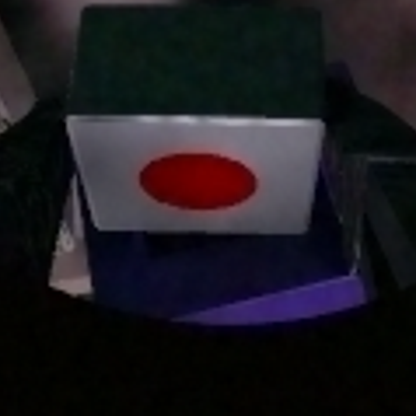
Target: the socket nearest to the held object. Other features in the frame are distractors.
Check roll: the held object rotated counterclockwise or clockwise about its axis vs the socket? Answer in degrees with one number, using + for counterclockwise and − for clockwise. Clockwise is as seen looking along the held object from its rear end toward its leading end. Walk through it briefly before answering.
Across its leading end, its midline runs from [101, 181] to [307, 184]
Matched to the socket, that would run from [101, 203] to [304, 163]
So it's rolled about 14° clockwise
Final answer: -14

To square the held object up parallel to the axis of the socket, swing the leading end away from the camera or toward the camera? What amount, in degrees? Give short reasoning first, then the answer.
If it were straight, the held object would be seen about 30° from end-on
It's seen about 30° from end-on
Its rear end leans 30 - 30 = 0°
Final answer: 0°

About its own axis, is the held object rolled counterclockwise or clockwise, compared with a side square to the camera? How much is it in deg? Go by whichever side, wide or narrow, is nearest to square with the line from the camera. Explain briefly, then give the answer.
Across its leading end, its midline runs from [101, 181] to [307, 184]
Square to the camera, that would run from [100, 193] to [306, 173]
So it's rolled about 7° clockwise
Final answer: 7° clockwise

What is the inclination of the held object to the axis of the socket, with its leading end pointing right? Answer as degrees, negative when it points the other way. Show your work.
Leading end at [204, 183]
30 mm back along its center line: [195, 85]
If it were straight, that would be at [181, 87]
The difference has a component of 13.6 px right
At about 6.59 px/mm, that's 13.6 / 6.59 = 2.1 mm
Its rear end leans asin(2.1 / 30) = 4° that way, so its leading end points left
Final answer: -4

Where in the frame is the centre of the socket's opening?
[232, 182]

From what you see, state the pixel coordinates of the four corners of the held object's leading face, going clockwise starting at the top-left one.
[106, 134], [307, 136], [308, 235], [94, 232]

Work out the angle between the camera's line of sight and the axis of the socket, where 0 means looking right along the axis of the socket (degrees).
29

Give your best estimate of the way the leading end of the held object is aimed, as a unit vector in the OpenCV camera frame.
[0.01, 0.55, 0.84]

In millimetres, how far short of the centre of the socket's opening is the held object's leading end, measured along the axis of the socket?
1.3 mm

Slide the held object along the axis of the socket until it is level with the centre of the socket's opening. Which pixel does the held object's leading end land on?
[205, 186]
